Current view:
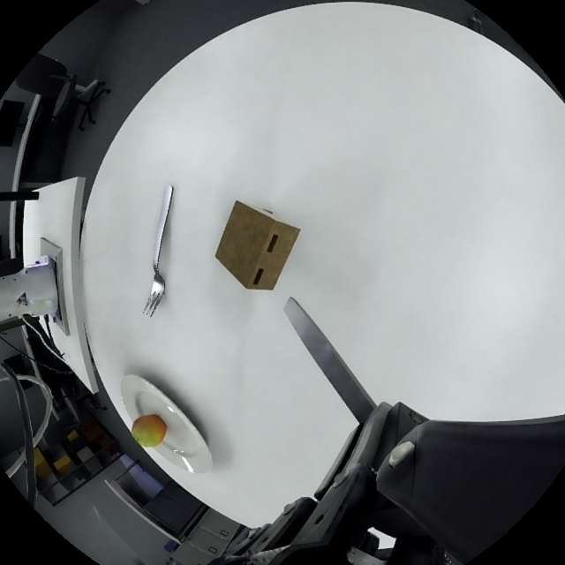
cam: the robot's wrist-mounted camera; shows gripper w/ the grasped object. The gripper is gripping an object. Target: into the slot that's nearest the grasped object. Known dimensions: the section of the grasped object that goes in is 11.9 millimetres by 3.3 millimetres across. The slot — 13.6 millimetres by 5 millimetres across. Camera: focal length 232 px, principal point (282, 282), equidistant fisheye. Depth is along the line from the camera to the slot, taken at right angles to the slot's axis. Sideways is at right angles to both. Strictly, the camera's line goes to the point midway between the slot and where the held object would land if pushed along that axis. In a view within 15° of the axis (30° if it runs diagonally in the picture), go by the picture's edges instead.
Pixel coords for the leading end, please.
(288, 303)
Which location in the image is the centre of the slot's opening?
(258, 276)
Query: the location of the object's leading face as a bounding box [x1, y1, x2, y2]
[282, 296, 293, 310]
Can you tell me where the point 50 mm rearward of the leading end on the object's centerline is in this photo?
(325, 355)
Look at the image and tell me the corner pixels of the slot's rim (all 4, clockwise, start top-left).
(259, 268), (264, 268), (257, 284), (252, 284)
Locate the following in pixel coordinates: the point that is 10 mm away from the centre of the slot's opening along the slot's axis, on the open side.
(266, 283)
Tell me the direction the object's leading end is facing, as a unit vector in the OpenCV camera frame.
[-0.34, -0.43, 0.84]
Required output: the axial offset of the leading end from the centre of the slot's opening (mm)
35 mm
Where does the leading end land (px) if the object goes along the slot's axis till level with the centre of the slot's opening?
(258, 276)
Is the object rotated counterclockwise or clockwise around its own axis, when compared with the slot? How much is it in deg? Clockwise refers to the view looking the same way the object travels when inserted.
clockwise, 4 degrees
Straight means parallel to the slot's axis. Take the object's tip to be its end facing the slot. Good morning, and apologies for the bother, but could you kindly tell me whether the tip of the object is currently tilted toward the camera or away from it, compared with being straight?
Away
